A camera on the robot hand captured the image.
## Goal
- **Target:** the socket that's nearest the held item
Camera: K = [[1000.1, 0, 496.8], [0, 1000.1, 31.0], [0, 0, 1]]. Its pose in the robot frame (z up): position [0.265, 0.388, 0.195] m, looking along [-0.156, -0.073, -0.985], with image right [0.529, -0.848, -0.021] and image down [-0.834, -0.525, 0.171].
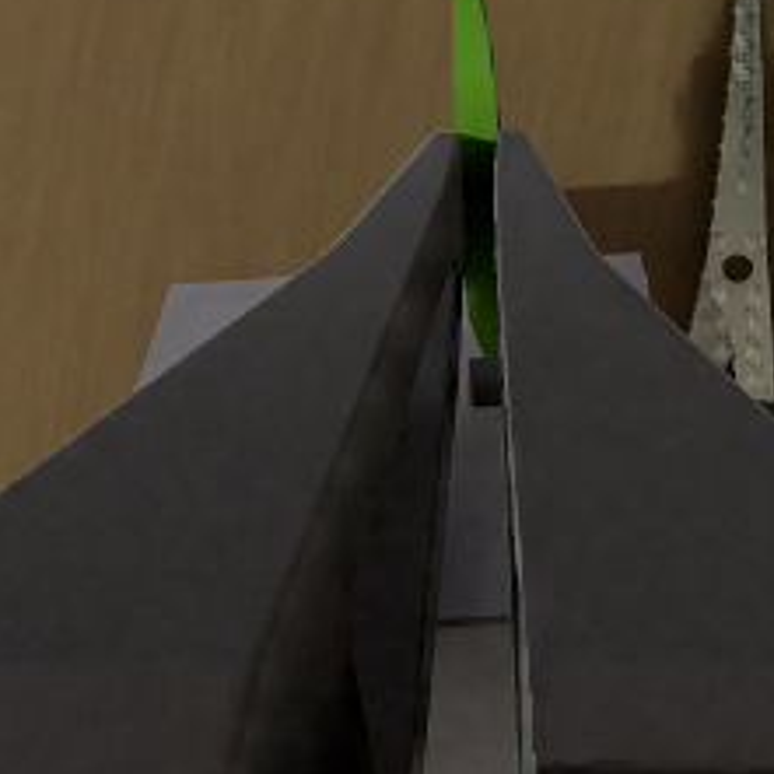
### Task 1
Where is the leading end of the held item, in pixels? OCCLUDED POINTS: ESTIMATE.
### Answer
[492, 351]
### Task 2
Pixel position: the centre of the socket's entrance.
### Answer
[512, 379]
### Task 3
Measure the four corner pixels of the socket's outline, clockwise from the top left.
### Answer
[467, 358], [555, 352], [560, 402], [467, 408]
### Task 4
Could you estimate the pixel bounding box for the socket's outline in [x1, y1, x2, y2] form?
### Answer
[467, 352, 560, 408]
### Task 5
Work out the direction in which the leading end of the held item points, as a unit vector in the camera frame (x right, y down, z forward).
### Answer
[0.06, 0.84, 0.55]
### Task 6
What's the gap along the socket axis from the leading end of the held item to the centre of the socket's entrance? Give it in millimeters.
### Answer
2.1 mm
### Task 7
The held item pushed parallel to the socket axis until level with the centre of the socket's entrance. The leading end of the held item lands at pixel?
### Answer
[493, 362]
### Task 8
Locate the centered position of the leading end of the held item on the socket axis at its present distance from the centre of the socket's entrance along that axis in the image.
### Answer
[511, 369]
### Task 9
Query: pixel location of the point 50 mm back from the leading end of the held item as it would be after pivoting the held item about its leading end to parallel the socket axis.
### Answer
[457, 26]
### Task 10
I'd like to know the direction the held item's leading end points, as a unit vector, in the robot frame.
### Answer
[-0.75, -0.53, -0.40]
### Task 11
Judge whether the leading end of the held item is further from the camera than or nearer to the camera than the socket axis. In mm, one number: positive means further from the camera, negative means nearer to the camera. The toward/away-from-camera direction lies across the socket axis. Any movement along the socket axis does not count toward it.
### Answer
3.1
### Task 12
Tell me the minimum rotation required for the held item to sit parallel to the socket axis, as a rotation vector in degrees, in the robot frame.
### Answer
[-1, 1, 1]
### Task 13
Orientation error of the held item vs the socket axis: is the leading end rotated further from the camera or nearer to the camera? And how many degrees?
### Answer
further, 1°
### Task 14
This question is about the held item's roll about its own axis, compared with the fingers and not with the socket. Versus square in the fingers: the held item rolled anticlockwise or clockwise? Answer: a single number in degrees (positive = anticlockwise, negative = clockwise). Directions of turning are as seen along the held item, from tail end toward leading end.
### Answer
-7
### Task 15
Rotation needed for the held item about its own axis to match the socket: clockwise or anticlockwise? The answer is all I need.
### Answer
anticlockwise
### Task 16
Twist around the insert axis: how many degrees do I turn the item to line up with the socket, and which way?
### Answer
10°, counterclockwise
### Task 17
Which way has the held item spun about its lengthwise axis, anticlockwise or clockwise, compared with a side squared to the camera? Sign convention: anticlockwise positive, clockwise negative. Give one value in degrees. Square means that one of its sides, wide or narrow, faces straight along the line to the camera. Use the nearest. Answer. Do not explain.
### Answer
-13
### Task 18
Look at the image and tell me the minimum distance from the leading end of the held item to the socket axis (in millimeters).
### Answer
3.8 mm
